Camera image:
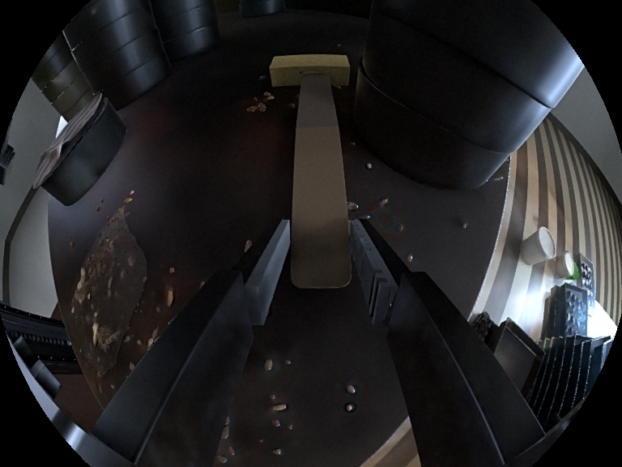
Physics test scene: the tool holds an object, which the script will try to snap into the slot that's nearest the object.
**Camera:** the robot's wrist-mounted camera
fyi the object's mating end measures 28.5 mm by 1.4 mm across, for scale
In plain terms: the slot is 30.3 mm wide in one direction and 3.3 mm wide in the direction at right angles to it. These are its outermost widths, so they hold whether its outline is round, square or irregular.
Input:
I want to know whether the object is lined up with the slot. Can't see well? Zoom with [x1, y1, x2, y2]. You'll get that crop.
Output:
[270, 60, 370, 160]
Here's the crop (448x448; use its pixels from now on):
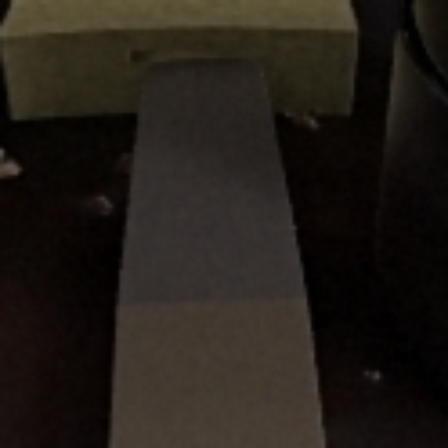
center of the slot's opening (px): (189, 54)
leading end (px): (202, 60)
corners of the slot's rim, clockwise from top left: (128, 50), (251, 49), (251, 60), (128, 61)
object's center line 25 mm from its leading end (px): (204, 95)
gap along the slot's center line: 2 mm
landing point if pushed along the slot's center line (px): (202, 56)

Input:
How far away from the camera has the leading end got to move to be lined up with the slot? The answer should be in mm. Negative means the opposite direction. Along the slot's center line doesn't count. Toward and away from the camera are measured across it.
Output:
0

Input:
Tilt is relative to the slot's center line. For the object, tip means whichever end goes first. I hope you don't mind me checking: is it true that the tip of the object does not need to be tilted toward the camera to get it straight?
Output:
No

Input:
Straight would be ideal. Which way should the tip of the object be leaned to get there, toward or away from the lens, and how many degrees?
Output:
Toward the lens, 5°

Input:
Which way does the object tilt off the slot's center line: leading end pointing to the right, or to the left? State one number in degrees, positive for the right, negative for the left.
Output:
-1
